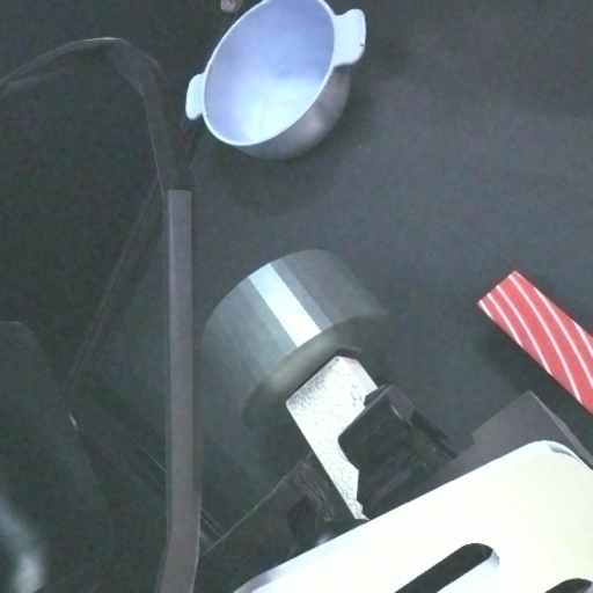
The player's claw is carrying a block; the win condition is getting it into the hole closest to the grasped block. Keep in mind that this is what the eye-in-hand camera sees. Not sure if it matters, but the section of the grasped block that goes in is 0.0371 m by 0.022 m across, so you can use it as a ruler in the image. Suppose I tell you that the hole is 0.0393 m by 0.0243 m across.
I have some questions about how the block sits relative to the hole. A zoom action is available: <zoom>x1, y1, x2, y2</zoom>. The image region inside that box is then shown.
<zoom>230, 290, 390, 450</zoom>
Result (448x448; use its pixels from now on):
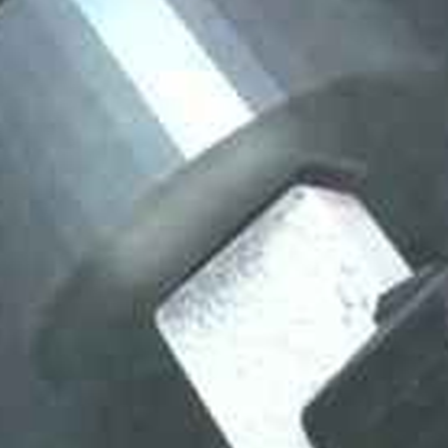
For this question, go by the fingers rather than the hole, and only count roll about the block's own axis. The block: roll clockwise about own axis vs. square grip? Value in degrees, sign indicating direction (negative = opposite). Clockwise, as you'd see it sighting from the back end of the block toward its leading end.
+3.6
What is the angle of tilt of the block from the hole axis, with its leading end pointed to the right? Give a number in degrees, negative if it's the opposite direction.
+0.8
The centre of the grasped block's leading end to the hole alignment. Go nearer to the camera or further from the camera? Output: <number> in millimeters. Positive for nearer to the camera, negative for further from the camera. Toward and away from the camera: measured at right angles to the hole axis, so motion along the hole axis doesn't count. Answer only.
-5.9
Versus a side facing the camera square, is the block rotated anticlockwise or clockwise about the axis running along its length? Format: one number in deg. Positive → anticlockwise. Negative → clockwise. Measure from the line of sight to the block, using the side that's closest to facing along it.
+20.5
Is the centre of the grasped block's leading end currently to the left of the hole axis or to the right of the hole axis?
left
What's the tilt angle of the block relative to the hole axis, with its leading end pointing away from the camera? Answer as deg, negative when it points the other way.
0.0
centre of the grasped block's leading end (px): (251, 250)
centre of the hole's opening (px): (258, 238)
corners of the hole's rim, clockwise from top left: (150, 306), (304, 161), (361, 173), (217, 305)
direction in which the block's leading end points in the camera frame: [-0.52, -0.70, 0.49]
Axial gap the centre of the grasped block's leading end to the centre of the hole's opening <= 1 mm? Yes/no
no
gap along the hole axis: 3.1 mm
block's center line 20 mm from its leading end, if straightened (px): (317, 343)
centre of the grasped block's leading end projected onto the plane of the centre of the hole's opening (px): (241, 236)
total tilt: 0.8 degrees
